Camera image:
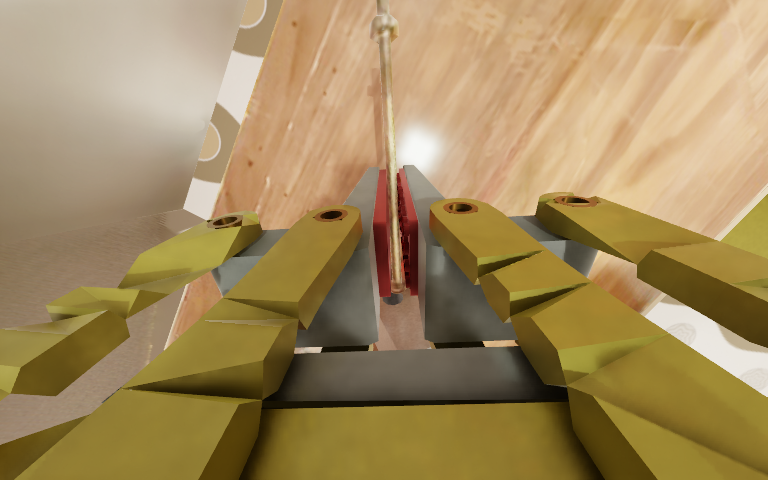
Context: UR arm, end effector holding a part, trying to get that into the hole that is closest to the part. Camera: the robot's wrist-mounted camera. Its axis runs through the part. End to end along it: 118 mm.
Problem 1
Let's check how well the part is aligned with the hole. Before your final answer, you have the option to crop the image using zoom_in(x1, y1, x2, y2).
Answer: zoom_in(350, 240, 450, 340)
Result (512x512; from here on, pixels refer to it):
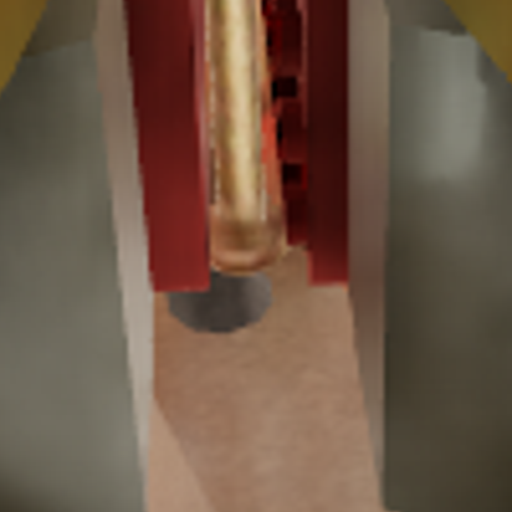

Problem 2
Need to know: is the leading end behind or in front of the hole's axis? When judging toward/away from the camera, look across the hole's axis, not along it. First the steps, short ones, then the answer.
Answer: Leading end at (244, 256), hole at (219, 294)
Gap along the axis ≈ 1.9 mm
Pushed straight in, it lands at (244, 271)
Its miss has a component of 21.4 px away from the viewer
Scale that way ≈ 7.1 px/mm
Offset = 21.4 / 7.1 = 3.0 mm
Answer: behind

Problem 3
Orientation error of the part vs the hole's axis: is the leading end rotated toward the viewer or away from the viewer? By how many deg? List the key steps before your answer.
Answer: If it were straight, the part would be seen about 50° from end-on
It's seen about 61° from end-on
Its back end leans 61 - 50 = 11° away from the viewer, so its leading end points toward the viewer
Answer: 11 degrees toward

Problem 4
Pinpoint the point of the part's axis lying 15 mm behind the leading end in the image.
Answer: (236, 112)

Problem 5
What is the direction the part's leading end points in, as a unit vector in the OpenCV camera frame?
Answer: [0.06, 0.95, 0.30]

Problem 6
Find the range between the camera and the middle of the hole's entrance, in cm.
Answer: 12.2 cm

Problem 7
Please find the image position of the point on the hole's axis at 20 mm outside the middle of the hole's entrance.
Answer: (206, 120)

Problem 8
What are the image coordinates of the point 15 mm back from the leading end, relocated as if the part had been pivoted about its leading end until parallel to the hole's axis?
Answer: (236, 127)

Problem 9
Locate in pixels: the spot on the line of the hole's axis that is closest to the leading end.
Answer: (218, 279)
